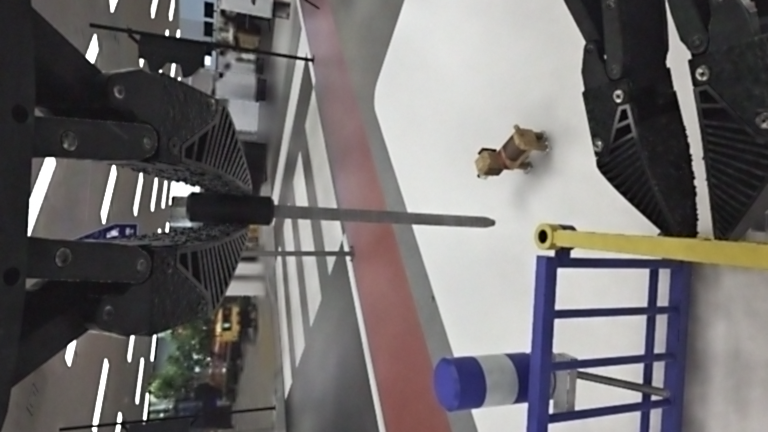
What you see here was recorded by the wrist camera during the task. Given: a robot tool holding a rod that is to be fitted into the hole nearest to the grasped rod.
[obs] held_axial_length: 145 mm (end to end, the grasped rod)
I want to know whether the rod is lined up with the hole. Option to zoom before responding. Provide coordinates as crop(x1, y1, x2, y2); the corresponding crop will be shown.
crop(420, 130, 590, 300)
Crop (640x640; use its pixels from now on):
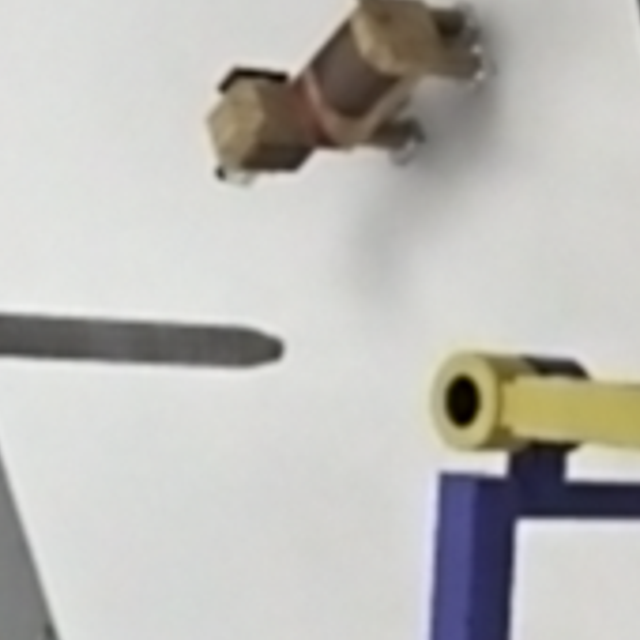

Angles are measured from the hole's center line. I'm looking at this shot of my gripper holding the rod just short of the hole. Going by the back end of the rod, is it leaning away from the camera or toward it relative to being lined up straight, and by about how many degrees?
Away from the camera, 3°

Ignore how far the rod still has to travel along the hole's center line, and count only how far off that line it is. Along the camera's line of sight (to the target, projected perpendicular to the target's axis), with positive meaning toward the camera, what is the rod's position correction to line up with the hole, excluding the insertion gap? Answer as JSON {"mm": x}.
{"mm": 4.8}

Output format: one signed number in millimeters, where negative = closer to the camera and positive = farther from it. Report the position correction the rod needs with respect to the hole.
-4.8

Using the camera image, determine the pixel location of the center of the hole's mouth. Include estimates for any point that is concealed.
(462, 401)

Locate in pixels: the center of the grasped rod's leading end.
(278, 349)

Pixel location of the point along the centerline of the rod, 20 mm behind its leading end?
(145, 342)

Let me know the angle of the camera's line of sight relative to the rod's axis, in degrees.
59

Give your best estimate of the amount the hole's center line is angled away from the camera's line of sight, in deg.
50

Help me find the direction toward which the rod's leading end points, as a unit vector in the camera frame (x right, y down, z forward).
[0.95, 0.05, 0.31]

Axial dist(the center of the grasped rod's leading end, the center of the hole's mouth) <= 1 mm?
No

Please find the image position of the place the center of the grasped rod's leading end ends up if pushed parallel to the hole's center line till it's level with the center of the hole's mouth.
(440, 357)
